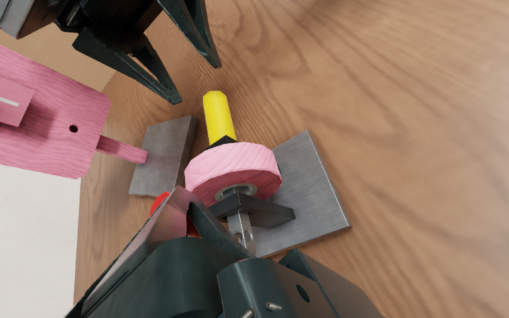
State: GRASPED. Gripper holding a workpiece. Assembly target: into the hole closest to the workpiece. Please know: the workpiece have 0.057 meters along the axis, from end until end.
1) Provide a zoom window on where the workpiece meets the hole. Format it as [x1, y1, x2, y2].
[180, 200, 280, 300]
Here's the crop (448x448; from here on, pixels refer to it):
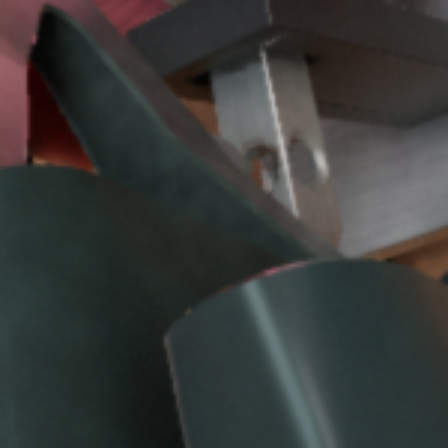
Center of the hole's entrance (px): (255, 170)
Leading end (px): (247, 171)
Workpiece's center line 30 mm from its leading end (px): (89, 104)
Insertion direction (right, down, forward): [0.57, 0.30, 0.76]
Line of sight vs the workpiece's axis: 45°
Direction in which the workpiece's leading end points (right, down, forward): [0.60, 0.50, 0.63]
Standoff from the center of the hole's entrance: 2.7 mm
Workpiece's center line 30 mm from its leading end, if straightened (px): (88, 161)

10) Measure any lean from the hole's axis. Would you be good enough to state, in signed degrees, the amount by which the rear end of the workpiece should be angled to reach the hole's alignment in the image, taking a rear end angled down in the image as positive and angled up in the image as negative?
+13°

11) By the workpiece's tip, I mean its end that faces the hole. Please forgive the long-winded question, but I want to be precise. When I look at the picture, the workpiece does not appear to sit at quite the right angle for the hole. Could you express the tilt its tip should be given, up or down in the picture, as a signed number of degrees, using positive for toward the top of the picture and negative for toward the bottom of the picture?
+13°

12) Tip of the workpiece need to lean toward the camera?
No

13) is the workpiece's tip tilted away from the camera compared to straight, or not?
no
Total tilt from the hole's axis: 14°
